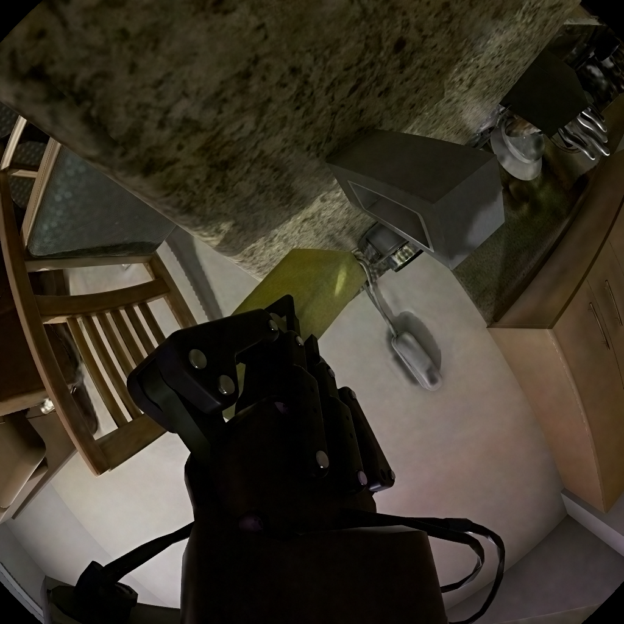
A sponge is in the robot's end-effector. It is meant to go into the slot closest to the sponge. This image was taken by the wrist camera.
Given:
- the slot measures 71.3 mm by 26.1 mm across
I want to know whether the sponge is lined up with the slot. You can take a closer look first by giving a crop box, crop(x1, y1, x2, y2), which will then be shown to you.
crop(280, 130, 500, 350)
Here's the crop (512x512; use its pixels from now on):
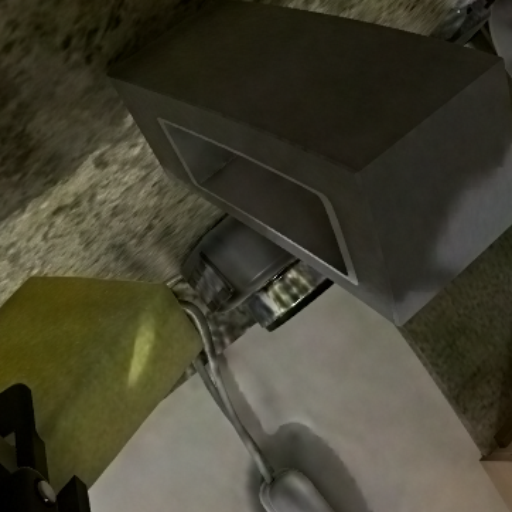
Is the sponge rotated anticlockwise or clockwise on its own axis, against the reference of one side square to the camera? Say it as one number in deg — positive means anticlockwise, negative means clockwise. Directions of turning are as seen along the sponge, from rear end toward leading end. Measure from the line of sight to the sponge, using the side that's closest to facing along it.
-29
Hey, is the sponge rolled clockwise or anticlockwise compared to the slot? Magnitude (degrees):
Anticlockwise, 10°
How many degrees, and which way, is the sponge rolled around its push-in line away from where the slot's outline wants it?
10° counterclockwise.
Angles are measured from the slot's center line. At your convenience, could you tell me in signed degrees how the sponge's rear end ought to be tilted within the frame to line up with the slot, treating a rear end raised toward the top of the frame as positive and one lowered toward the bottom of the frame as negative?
+8°
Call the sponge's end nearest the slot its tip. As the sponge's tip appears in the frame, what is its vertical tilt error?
Tip tilted up
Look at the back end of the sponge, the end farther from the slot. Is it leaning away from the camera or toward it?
Toward it
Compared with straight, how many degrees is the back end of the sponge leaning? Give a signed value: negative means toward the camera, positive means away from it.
-21°
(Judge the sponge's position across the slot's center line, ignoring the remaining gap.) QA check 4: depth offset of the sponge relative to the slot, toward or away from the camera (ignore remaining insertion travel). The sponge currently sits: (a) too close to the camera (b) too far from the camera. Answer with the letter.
b
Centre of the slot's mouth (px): [247, 188]
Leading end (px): [110, 302]
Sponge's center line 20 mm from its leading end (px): [67, 350]
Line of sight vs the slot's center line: 71°
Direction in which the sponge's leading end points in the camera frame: [0.63, -0.74, 0.25]
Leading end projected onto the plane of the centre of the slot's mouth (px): [230, 207]
